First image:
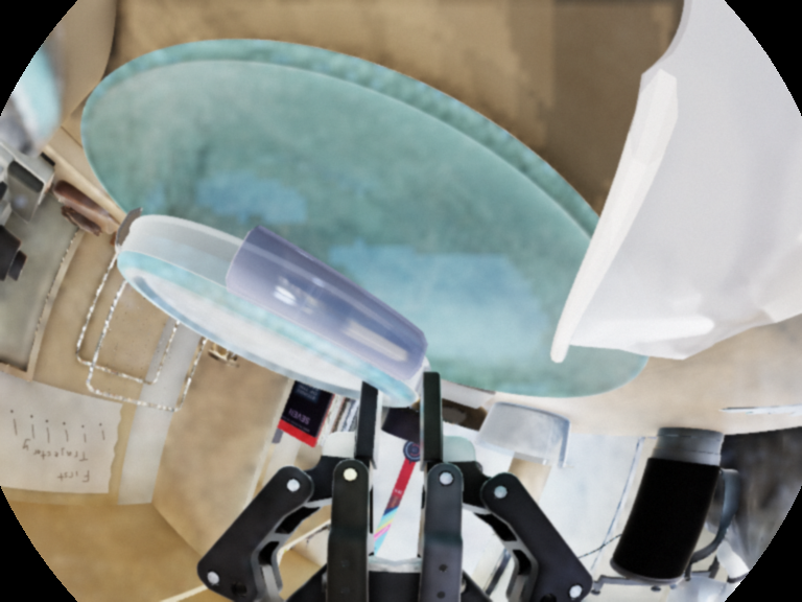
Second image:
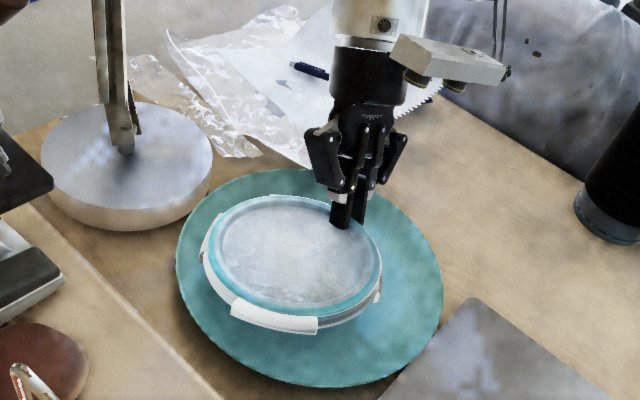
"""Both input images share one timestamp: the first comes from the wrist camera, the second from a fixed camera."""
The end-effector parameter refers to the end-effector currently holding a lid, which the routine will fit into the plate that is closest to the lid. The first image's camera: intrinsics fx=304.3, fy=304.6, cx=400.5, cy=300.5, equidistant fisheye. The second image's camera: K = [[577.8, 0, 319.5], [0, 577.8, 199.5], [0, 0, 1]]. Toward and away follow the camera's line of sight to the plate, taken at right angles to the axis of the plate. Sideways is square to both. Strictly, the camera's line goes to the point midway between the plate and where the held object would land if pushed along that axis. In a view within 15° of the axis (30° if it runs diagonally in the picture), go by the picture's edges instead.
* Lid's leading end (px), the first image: (271, 314)
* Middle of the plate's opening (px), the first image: (332, 314)
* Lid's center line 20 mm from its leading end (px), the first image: (255, 349)
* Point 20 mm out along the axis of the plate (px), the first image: (316, 351)
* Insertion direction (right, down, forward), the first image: [0.35, -0.89, 0.29]
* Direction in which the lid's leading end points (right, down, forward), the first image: [0.28, -0.86, 0.42]
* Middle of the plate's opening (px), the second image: (315, 261)
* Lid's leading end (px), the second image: (291, 263)
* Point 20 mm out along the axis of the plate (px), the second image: (319, 248)
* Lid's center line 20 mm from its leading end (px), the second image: (294, 248)
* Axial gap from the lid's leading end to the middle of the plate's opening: 12 mm
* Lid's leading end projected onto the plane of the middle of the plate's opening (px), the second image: (289, 271)
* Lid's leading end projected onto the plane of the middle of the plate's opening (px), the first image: (280, 293)

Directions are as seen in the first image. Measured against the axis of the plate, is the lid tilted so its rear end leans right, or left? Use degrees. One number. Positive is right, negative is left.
1

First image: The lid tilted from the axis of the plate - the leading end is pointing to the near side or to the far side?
Far side

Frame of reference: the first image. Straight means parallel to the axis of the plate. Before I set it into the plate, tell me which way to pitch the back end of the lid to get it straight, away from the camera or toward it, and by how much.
Away from the camera by 8°

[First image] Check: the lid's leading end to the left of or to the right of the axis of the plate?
Left

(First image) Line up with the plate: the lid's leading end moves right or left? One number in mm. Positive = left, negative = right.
-29
